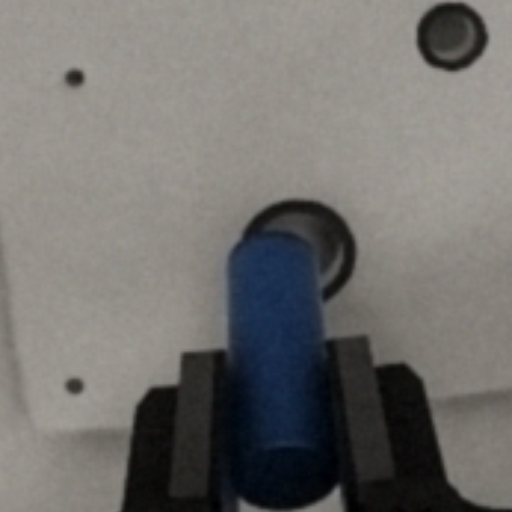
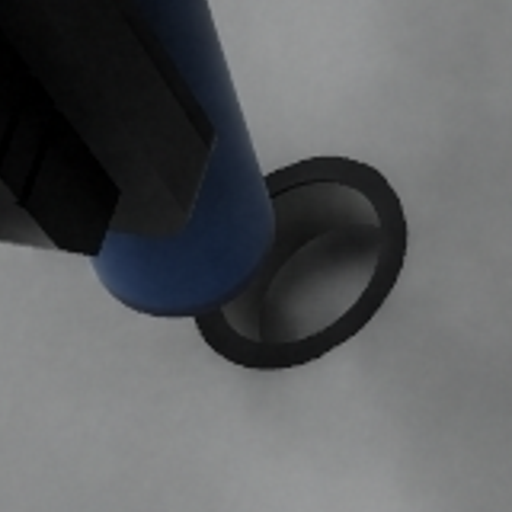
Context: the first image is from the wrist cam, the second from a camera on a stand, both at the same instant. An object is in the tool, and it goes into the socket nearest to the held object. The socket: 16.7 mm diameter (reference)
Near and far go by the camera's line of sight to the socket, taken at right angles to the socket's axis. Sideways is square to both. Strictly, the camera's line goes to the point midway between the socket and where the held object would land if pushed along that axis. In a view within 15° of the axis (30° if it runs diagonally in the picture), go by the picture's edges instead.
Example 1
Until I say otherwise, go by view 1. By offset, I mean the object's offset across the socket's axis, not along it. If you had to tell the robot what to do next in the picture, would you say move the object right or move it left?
I'd say move it right.
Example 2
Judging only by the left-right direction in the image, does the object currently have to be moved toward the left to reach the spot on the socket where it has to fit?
No
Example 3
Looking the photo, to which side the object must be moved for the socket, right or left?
Right
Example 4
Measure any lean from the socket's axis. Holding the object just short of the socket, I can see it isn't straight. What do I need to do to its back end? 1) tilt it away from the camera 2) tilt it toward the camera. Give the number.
2
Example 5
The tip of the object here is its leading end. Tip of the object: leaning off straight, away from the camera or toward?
Toward
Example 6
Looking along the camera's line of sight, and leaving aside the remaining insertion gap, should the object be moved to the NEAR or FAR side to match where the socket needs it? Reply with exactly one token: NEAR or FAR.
FAR
